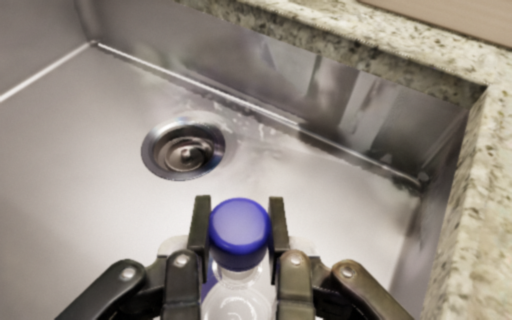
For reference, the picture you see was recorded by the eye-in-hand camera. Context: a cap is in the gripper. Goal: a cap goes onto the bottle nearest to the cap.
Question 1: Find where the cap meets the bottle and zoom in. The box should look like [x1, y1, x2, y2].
[180, 190, 310, 320]
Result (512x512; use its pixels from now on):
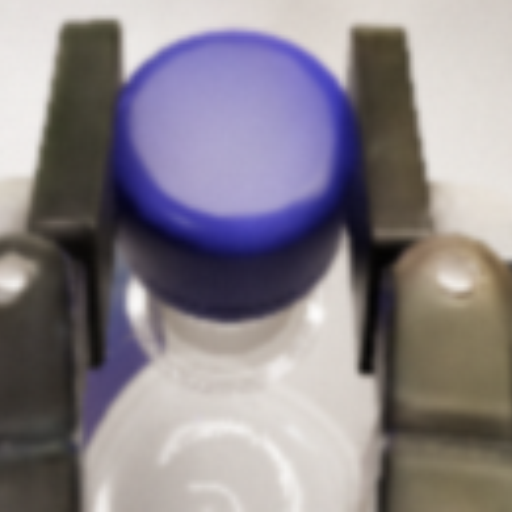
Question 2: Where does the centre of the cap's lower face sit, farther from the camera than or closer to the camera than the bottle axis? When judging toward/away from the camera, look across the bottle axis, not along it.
closer
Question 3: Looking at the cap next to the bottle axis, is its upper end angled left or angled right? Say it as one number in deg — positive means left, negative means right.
0
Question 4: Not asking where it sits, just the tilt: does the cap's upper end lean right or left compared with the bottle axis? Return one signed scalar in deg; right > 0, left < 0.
0
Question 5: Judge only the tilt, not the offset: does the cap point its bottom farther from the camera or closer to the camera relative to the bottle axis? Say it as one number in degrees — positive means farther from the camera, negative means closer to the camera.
-3
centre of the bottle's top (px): (229,239)
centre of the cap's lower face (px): (230,211)
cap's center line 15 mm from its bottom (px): (232,154)
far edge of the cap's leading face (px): (232,110)
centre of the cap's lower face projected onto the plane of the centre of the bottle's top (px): (229,260)
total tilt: 3 degrees
